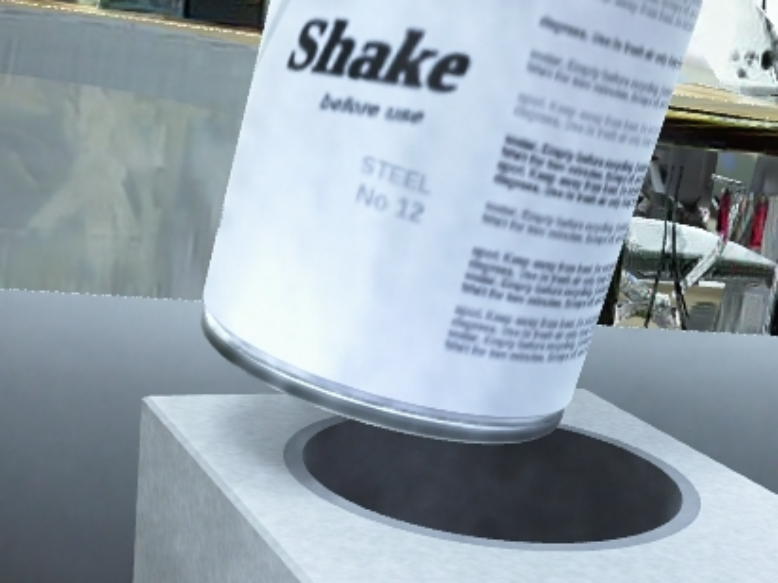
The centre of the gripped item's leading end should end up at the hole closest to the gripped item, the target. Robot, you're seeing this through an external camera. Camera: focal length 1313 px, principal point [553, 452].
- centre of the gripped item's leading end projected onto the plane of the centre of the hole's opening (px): [377, 444]
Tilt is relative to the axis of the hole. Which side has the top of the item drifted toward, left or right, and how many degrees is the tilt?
Right, 9°
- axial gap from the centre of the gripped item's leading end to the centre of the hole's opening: 11 mm
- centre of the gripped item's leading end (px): [385, 367]
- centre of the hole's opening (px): [494, 469]
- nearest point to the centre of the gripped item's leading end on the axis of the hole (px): [505, 391]
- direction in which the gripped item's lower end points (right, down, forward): [-0.30, 0.90, 0.31]
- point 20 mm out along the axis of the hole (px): [513, 332]
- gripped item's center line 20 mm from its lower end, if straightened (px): [399, 226]
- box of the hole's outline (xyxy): [303, 412, 681, 543]
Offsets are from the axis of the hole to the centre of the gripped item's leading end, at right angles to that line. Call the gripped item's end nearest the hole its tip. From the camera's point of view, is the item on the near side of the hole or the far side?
The far side.
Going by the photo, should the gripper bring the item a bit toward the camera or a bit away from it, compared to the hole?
A bit toward the camera, 5 mm.
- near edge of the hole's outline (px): [496, 539]
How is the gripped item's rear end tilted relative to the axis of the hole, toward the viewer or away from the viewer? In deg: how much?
2° toward
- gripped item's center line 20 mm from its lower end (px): [423, 232]
